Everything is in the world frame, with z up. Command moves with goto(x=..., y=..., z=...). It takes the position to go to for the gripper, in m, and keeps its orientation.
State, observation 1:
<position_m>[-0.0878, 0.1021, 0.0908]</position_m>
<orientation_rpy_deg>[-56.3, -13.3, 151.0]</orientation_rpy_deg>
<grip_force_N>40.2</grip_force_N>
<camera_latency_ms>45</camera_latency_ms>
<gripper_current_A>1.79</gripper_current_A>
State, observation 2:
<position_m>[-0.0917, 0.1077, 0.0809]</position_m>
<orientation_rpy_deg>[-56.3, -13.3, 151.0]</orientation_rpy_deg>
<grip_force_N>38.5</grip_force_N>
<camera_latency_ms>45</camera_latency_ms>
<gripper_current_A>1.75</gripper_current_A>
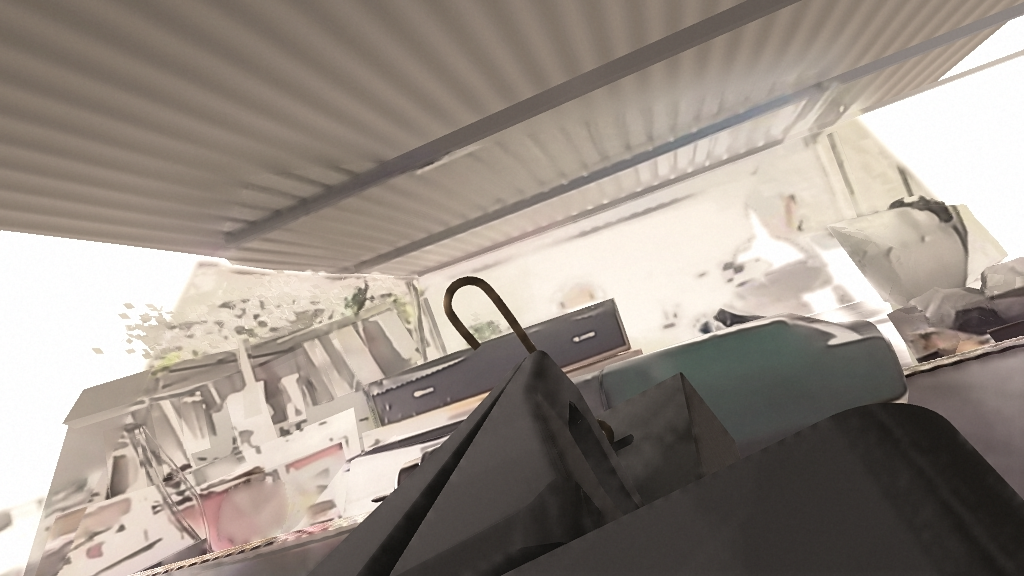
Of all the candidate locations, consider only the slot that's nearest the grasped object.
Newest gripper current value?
1.75 A

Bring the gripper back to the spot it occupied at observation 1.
goto(x=-0.0878, y=0.1021, z=0.0908)

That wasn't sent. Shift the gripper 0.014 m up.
goto(x=-0.0917, y=0.1077, z=0.0949)
